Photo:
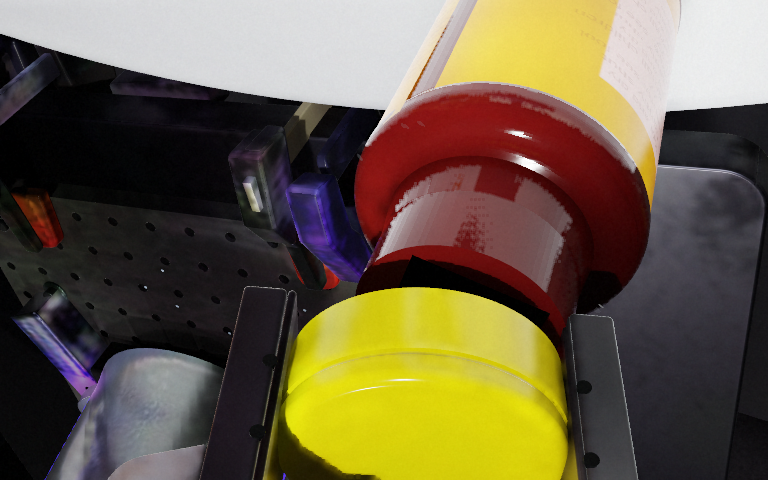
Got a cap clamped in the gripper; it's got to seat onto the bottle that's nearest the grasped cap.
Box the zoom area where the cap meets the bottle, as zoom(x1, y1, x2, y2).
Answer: zoom(230, 80, 630, 480)
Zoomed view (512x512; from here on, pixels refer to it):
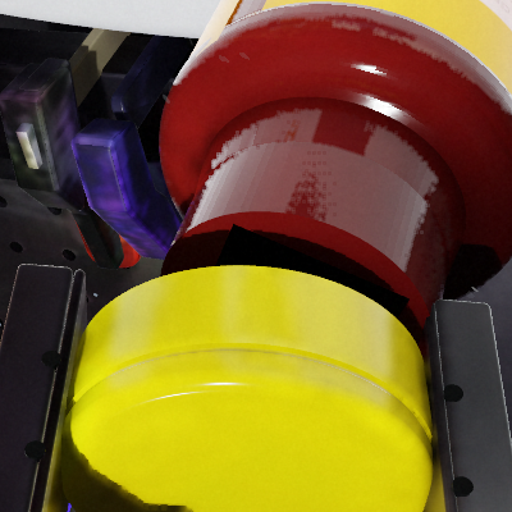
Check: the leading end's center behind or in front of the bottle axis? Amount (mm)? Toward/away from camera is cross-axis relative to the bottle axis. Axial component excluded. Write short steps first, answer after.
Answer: Leading end at (248, 381), bottle at (291, 315)
Gap along the axis ≈ 8.0 mm
Pushed straight on, it lands at (267, 329)
Its miss has a component of 21.2 px away from the viewer
Scale that way ≈ 5.42 px/mm
Offset = 21.2 / 5.42 = 3.9 mm
So: behind, 3.9 mm
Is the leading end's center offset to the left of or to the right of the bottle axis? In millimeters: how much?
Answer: left, 2.2 mm
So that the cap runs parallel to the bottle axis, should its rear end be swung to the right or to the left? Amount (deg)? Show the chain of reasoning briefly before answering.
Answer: Leading end at (248, 381)
10 mm back along its center line: (244, 457)
If it were straight, that would be at (223, 452)
The difference has a component of 21.7 px to the right
At about 9.31 px/mm, that's 21.7 / 9.31 = 2.3 mm
Its rear end leans asin(2.3 / 10) = 13° that way, so its leading end points to the left
So: left, 13 degrees
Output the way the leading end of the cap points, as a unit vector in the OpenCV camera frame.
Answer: [0.08, -0.71, 0.70]
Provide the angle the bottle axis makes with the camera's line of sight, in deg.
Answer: 50 degrees
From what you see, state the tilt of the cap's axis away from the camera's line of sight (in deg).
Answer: 54 degrees
